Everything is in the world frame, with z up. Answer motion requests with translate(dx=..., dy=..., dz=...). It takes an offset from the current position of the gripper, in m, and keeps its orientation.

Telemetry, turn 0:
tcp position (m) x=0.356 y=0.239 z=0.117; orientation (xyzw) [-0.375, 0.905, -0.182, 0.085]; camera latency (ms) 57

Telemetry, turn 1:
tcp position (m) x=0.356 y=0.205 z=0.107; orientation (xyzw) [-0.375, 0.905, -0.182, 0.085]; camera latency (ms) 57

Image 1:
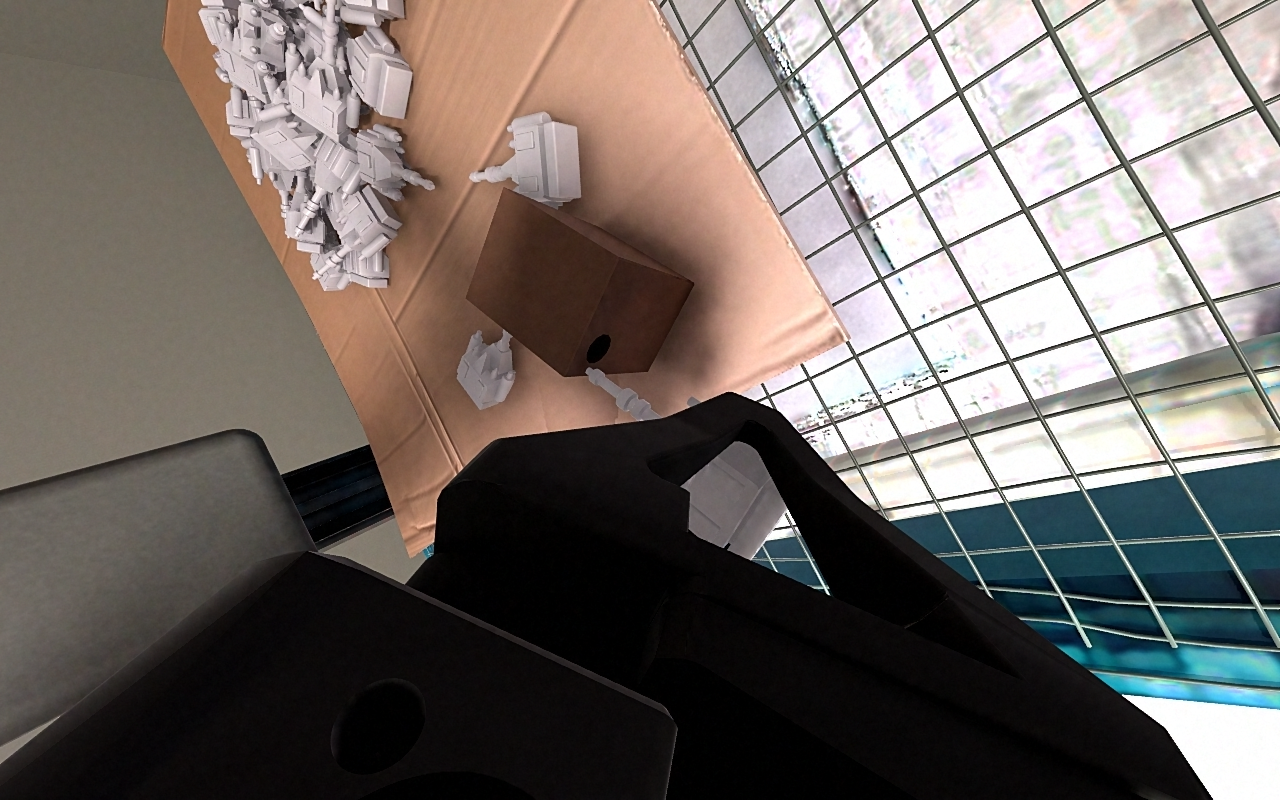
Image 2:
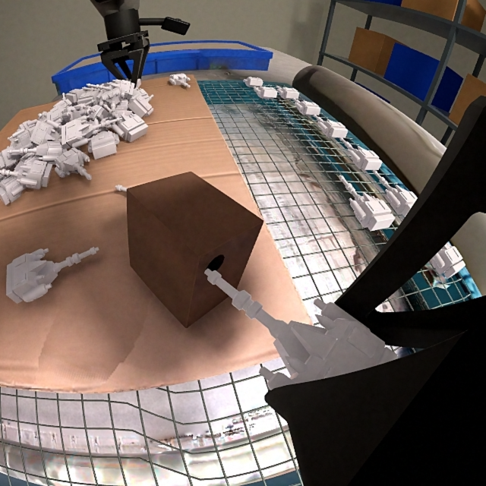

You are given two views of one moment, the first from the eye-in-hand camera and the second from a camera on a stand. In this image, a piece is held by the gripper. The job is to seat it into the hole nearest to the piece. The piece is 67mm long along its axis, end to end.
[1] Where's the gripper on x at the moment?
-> 0.356
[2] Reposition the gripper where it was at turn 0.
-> translate(dx=0.000, dy=0.034, dz=0.010)
